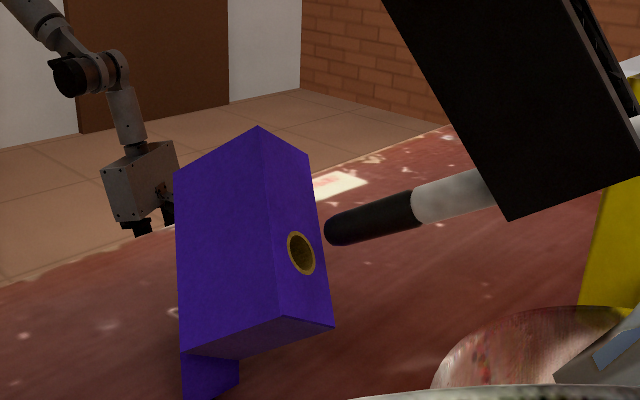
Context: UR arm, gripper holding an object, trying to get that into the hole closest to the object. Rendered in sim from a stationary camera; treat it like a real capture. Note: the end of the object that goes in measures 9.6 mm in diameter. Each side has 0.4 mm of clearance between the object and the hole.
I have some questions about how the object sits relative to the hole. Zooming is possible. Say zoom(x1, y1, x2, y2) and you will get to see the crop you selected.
zoom(250, 160, 470, 380)
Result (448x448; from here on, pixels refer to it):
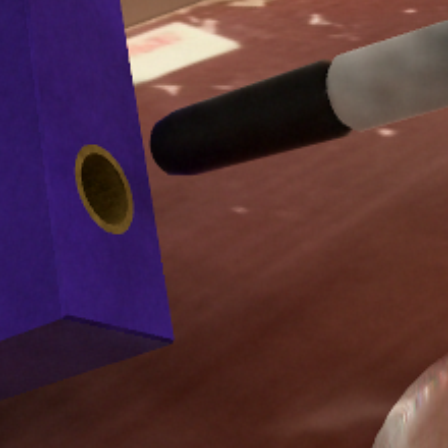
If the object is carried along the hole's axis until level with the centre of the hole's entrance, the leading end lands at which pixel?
(109, 172)
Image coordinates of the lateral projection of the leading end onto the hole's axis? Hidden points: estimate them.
(159, 166)
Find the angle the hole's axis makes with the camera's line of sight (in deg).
58
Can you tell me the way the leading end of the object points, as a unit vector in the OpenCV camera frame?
[-0.78, 0.27, 0.56]
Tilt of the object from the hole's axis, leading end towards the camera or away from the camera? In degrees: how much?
6 degrees away
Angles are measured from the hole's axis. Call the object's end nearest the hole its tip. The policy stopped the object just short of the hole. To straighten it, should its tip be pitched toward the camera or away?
Its tip should be pitched toward the camera.
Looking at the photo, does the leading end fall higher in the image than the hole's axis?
Yes
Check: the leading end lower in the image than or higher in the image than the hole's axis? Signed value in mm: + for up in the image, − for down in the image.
+1.9
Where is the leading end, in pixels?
(162, 149)
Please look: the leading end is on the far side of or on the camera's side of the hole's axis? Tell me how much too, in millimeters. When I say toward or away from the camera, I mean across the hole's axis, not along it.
2.7 mm to the far side
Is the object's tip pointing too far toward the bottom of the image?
No
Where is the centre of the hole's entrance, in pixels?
(104, 188)
